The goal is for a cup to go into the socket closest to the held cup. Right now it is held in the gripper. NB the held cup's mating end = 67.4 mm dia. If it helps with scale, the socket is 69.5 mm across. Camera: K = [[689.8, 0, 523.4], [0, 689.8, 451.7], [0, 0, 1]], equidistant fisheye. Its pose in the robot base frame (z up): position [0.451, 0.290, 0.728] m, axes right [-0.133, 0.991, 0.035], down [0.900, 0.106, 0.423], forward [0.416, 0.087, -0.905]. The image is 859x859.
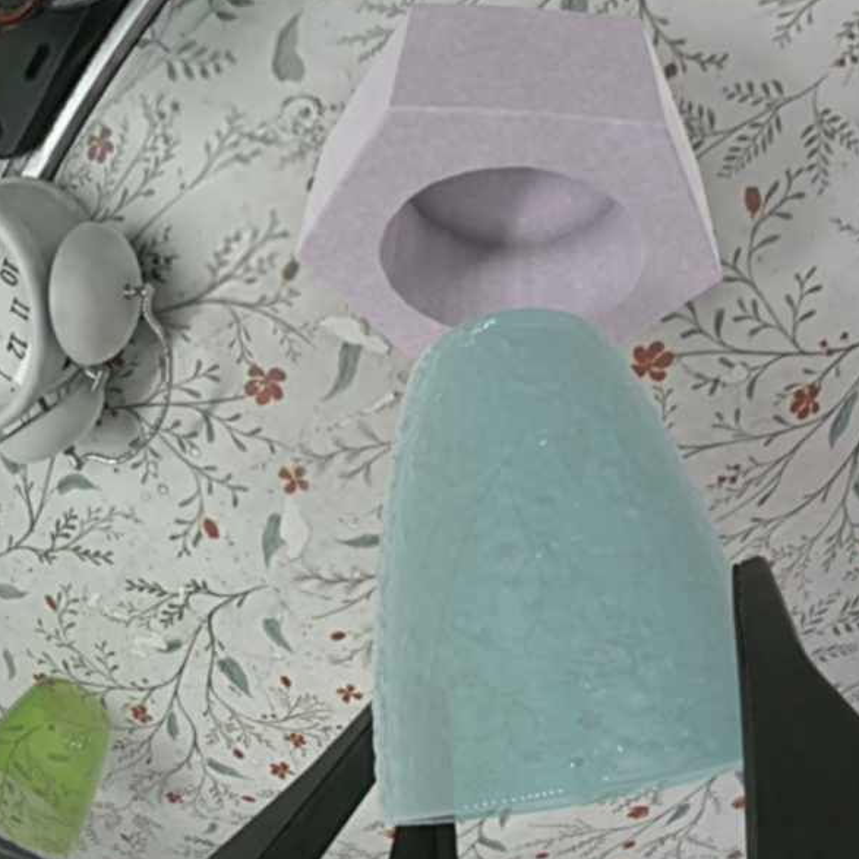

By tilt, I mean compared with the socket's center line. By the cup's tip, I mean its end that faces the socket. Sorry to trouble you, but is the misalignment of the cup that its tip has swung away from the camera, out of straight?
Yes
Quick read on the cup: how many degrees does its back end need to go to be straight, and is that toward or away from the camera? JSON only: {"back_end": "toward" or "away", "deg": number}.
{"back_end": "away", "deg": 7}
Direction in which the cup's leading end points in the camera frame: [-0.14, -0.85, 0.51]
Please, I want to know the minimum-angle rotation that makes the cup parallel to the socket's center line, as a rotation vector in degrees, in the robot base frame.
[5, 8, -5]
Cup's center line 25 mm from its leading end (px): (529, 464)
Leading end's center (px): (514, 377)
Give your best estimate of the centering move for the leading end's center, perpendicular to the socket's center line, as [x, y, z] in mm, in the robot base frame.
[-4.7, -1.5, 4.1]
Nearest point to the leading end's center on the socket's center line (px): (511, 364)
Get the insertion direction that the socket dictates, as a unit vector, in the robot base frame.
[-0.65, -0.06, -0.76]
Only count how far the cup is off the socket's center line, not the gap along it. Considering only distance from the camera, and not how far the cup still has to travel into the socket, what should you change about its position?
Move it closer to the camera
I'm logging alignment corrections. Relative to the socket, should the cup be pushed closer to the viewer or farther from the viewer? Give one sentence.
It should be pushed closer to the viewer.
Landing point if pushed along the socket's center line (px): (515, 278)
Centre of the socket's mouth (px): (512, 263)
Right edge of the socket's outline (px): (643, 266)
